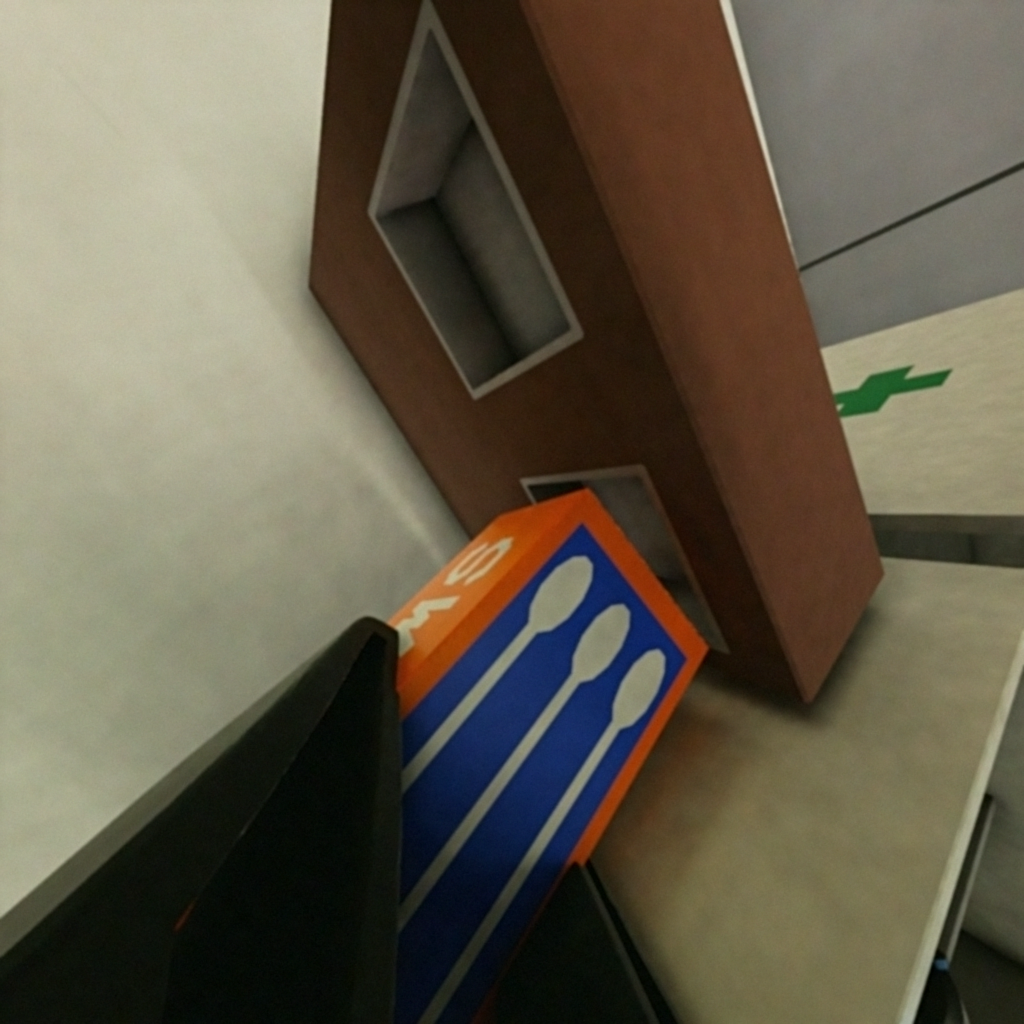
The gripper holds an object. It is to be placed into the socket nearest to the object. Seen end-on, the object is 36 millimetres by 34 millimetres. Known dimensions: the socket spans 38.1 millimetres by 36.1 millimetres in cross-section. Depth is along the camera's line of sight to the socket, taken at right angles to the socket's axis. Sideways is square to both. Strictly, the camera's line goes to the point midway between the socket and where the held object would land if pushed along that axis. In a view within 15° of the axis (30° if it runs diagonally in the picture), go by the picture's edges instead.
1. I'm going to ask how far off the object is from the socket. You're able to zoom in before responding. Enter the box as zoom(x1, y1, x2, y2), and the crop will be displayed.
zoom(320, 420, 840, 940)
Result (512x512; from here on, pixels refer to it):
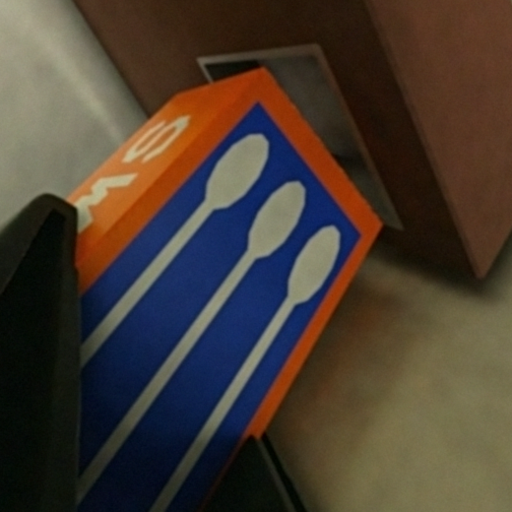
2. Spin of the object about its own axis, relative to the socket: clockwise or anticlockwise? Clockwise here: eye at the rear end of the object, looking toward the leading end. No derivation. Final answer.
anticlockwise
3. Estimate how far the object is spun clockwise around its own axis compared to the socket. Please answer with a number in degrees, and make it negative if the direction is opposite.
-9
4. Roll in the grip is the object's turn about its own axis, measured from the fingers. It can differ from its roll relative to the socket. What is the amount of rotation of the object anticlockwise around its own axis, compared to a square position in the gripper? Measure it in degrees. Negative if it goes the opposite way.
1
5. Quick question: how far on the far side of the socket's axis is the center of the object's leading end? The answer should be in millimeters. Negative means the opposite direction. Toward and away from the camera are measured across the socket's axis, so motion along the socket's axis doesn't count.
-3.2
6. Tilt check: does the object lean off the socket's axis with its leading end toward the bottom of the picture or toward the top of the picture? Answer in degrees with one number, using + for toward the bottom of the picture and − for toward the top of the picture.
-6
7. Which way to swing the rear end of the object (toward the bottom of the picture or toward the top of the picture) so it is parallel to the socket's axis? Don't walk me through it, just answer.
up
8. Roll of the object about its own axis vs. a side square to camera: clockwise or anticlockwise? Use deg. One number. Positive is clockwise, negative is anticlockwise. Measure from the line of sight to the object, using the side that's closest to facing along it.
27
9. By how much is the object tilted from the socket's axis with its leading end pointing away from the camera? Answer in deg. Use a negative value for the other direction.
0
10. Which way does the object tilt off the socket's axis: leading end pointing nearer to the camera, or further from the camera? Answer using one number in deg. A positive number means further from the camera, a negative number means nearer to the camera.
0
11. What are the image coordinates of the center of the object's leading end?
[265, 149]
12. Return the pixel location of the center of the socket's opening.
[286, 133]
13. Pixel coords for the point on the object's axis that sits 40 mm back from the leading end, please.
[125, 320]
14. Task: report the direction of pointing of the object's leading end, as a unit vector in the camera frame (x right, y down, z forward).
[0.65, -0.63, 0.42]
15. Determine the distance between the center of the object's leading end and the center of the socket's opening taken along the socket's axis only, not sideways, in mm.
8.0 mm
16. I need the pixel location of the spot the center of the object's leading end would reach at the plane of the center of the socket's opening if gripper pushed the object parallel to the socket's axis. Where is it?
[290, 126]
